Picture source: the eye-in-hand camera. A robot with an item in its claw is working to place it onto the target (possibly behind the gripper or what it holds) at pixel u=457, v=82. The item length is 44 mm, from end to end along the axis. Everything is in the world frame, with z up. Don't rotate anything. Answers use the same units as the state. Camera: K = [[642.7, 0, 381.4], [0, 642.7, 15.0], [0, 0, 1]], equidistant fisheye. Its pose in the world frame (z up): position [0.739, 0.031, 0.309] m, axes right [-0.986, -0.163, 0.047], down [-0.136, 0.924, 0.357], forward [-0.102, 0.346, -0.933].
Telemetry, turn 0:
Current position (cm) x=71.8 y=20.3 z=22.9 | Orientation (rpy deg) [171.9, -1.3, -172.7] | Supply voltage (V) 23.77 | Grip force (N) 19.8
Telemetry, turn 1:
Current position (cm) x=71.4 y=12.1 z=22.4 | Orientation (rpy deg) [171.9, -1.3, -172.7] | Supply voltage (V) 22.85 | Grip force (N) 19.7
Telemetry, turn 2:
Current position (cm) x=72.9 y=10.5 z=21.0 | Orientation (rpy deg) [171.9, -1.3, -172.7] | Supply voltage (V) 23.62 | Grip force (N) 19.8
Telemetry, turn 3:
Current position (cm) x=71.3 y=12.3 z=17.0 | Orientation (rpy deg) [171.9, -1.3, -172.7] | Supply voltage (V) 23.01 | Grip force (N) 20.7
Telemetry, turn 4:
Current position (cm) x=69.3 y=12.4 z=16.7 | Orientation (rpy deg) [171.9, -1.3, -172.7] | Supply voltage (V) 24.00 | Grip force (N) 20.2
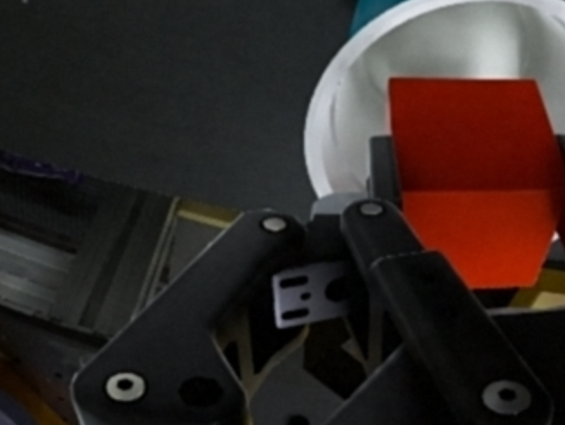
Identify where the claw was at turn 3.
x=71.3 y=12.3 z=17.0

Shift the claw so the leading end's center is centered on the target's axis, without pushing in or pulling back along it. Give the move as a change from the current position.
x=-0.5 y=-0.2 z=0.0
